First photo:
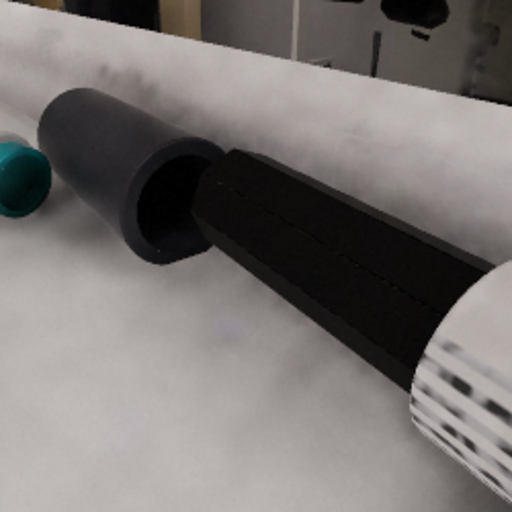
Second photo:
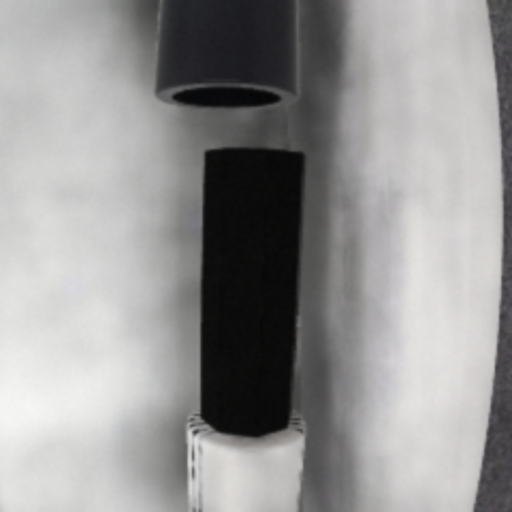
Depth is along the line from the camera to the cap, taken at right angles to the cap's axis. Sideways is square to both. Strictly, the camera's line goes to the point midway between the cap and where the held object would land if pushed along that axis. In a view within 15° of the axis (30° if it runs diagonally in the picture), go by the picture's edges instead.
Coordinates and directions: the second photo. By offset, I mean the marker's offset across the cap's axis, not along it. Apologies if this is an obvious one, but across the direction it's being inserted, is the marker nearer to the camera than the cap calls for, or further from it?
nearer
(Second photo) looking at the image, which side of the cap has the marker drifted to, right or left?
right
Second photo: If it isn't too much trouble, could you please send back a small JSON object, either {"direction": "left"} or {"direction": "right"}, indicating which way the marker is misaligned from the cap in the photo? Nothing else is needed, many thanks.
{"direction": "right"}
